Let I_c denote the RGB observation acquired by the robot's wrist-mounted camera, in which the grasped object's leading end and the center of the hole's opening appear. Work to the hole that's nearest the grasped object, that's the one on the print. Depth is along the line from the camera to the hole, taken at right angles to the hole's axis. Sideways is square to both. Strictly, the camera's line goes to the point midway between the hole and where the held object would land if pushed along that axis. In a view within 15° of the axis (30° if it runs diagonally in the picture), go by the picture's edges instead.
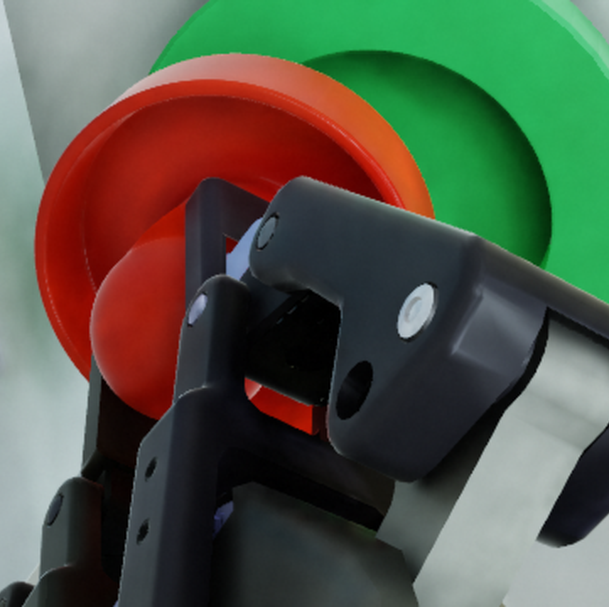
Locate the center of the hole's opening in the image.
(373, 222)
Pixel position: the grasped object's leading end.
(248, 241)
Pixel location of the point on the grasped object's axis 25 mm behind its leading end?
(214, 289)
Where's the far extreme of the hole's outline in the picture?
(294, 347)
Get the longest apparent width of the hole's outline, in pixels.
349
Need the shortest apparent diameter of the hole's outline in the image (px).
317
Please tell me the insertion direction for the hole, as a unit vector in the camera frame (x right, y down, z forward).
[0.26, -0.44, 0.86]
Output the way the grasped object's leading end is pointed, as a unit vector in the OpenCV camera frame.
[0.23, -0.39, 0.89]
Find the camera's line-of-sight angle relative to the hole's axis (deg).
25
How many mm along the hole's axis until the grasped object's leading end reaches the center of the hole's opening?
35.5 mm
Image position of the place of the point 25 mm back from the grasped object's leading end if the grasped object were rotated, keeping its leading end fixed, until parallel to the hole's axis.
(209, 296)
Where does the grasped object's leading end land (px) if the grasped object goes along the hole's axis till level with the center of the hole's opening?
(293, 179)
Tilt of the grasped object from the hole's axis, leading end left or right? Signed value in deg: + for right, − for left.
0
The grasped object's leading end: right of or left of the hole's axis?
left
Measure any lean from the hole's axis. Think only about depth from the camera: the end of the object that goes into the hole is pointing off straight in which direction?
Away from the camera
